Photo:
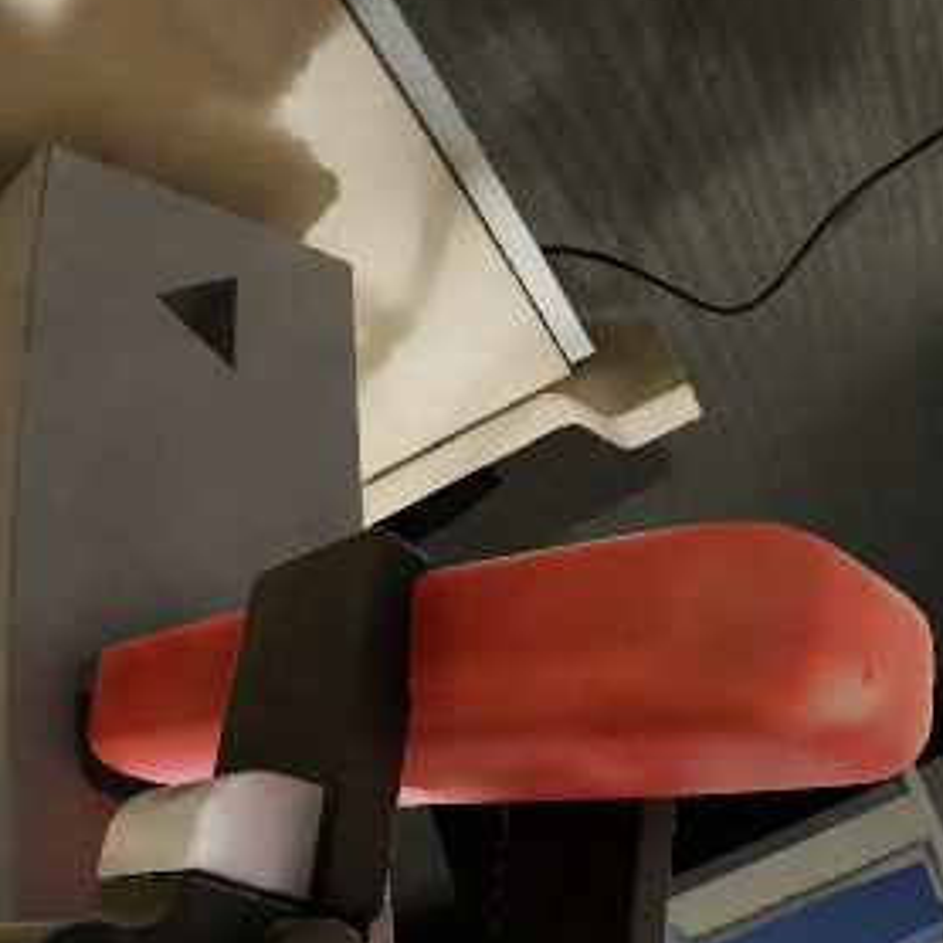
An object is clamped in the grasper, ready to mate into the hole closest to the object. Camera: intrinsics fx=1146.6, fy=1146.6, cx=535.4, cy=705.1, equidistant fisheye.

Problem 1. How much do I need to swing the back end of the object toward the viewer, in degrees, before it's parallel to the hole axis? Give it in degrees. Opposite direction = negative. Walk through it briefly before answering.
Leading end at (220, 729)
50 mm back along its center line: (447, 702)
If it were straight, that would be at (460, 656)
The difference has a component of 23.0 px toward the viewer
At about 5.76 px/mm, that's 23.0 / 5.76 = 4.0 mm
Its back end leans asin(4.0 / 50) = 5° that way, so its leading end points away from the viewer
So: -5
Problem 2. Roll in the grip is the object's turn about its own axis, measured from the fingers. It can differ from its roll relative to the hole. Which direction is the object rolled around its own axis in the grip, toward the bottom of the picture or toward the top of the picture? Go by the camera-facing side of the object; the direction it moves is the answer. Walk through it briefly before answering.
Across its leading end, its midline runs from (211, 794) to (229, 666)
Square in the fingers, that would run from (204, 792) to (236, 669)
So it's rolled about 7° toward the bottom of the picture
So: down
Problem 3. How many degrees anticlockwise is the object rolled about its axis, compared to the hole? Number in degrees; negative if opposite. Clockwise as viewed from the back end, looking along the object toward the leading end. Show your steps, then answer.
Across its leading end, its midline runs from (211, 794) to (229, 666)
Matched to the hole, that would run from (219, 795) to (222, 665)
So it's rolled about 8° clockwise
So: -8
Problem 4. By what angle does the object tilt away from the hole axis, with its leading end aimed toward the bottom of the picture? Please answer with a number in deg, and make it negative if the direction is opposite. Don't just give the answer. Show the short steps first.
Leading end at (220, 729)
50 mm back along its center line: (447, 702)
If it were straight, that would be at (460, 656)
The difference has a component of 40.6 px toward the bottom of the picture
At about 8.57 px/mm, that's 40.6 / 8.57 = 4.7 mm
Its back end leans asin(4.7 / 50) = 5° that way, so its leading end points toward the top of the picture
So: -5
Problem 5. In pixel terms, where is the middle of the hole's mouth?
(213, 730)
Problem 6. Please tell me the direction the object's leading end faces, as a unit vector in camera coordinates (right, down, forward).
[-0.73, 0.08, 0.68]
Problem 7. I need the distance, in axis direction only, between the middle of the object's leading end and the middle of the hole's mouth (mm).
2.0
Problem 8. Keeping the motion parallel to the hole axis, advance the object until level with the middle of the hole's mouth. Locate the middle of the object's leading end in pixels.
(213, 732)
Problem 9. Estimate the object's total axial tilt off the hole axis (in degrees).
7
